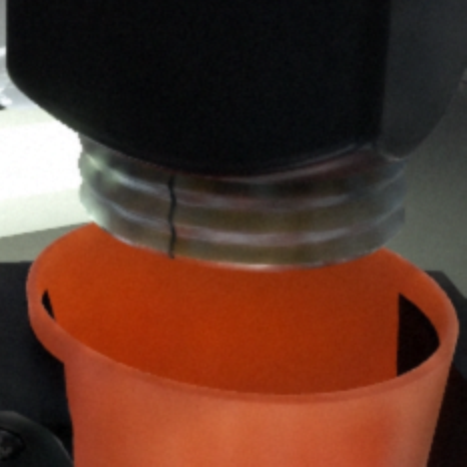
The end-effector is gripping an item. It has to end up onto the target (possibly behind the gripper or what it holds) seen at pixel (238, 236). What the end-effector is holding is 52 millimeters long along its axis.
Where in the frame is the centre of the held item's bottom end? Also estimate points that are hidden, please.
(236, 286)

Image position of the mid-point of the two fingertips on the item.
(198, 343)

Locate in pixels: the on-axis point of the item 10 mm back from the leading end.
(230, 377)

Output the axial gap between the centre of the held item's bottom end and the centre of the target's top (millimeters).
4.0

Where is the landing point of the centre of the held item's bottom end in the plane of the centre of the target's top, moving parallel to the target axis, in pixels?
(238, 248)

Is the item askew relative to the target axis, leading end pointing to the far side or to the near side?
near side

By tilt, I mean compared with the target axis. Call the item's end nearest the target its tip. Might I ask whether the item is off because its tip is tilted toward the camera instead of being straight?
Yes

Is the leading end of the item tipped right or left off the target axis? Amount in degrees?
1° right

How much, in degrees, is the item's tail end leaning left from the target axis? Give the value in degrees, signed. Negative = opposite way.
1

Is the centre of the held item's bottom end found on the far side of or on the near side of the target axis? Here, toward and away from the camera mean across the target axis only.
near side
